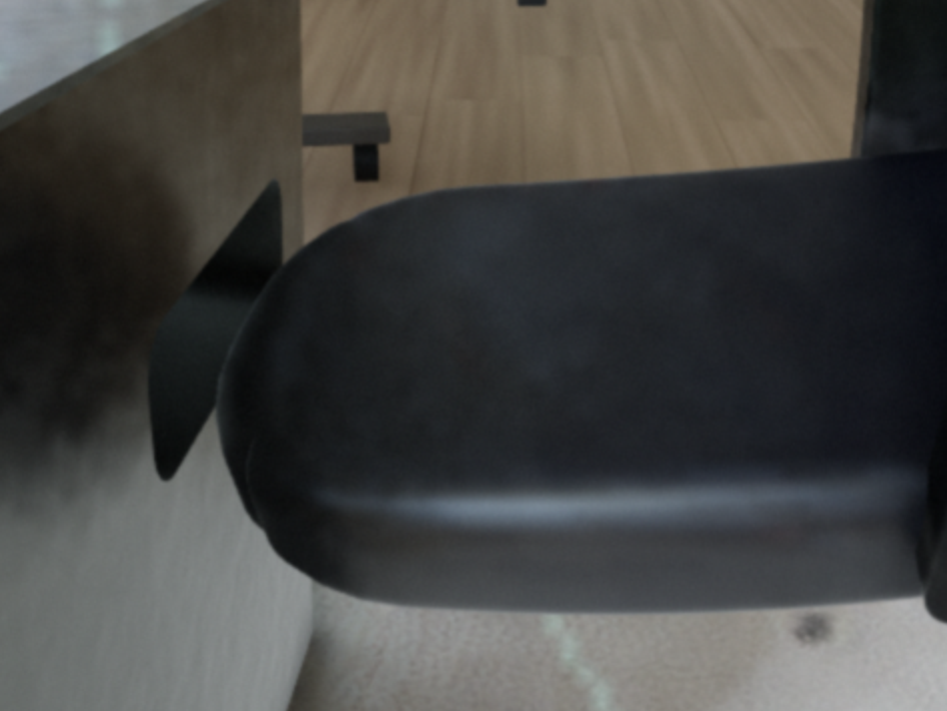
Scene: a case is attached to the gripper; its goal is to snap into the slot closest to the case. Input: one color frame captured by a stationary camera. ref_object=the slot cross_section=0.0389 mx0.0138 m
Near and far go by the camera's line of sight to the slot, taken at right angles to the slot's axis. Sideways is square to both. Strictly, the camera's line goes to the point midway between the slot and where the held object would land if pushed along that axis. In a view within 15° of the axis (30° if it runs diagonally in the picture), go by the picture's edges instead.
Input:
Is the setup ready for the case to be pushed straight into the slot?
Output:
No. Swing the case's back end 4° down in the image and 9° away from the camera, pivoting on its leading end. Roll it 14° clockwise, as seen from its back end. Shift the case 4.9 mm up in the image and 6.6 mm away from the camera. Then guide it straight in.
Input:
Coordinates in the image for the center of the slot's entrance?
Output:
[228, 311]
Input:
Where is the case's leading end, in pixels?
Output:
[248, 371]
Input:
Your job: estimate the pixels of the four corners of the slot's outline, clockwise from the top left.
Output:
[280, 167], [283, 289], [158, 501], [143, 343]
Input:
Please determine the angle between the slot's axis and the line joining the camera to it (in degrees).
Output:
74
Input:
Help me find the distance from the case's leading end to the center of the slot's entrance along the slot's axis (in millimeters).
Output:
4.1
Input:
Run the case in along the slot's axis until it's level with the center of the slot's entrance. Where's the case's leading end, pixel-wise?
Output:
[200, 365]
